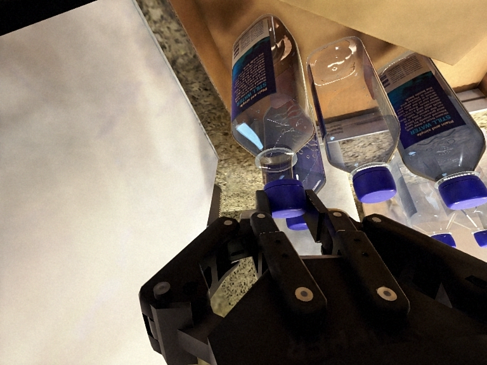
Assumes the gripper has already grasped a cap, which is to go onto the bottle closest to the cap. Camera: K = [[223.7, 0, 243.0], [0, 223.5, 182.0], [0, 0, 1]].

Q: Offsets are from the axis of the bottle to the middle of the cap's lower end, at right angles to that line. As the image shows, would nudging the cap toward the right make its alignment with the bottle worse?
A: Yes
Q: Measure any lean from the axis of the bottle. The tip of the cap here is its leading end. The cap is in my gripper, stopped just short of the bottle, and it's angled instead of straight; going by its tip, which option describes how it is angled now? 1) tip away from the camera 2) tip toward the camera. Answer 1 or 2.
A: 2
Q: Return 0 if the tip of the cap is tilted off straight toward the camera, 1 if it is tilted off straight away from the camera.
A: 0
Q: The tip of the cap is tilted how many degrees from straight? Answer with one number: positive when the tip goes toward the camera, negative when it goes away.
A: +8°
